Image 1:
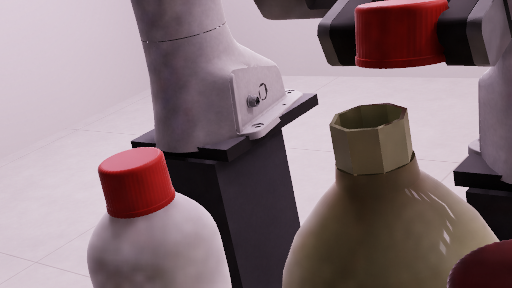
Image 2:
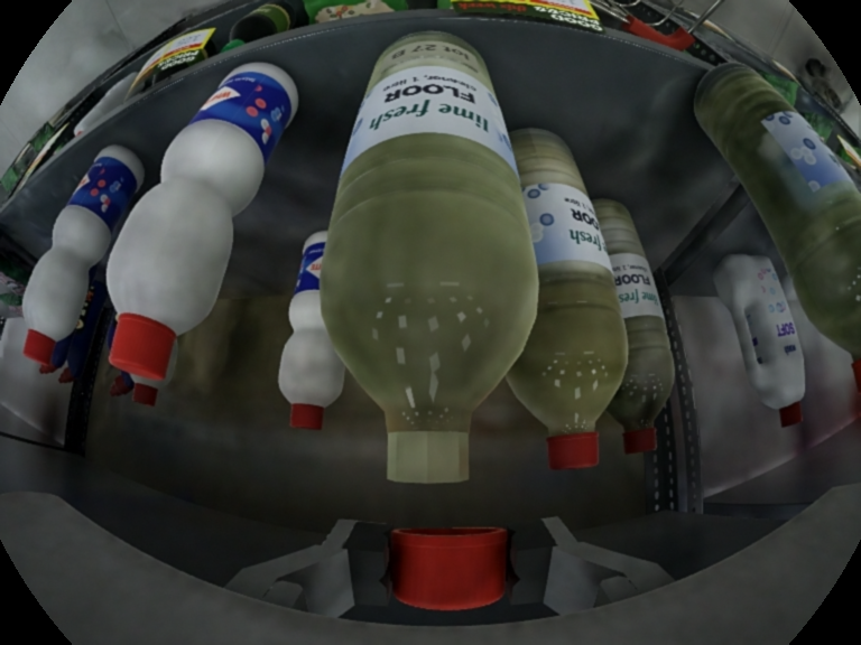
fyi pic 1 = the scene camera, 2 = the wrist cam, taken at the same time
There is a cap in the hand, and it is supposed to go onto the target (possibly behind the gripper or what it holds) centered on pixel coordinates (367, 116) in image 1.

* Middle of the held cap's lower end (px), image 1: (403, 61)
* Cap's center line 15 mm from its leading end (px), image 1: (401, 14)
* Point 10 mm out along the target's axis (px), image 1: (363, 86)
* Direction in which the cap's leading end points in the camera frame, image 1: [0.10, 0.97, 0.23]
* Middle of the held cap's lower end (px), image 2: (449, 531)
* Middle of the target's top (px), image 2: (427, 480)
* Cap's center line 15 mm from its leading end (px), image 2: (449, 583)
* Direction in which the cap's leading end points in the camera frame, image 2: [0.01, -0.85, 0.53]
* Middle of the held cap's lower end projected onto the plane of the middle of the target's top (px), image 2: (449, 484)
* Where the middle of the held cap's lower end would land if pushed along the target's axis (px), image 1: (408, 100)
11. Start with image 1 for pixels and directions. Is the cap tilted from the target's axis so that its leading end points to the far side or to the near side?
Near side
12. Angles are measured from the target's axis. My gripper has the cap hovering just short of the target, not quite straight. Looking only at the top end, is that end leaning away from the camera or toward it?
Away from the camera.
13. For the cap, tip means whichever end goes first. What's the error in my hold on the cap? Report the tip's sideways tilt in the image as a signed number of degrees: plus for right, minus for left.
-4.4°
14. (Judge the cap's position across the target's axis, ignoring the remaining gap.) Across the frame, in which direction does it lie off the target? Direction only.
right
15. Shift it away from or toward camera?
Toward
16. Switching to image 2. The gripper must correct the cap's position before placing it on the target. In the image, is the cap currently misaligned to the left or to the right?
To the right
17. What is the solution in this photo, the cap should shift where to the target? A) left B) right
A
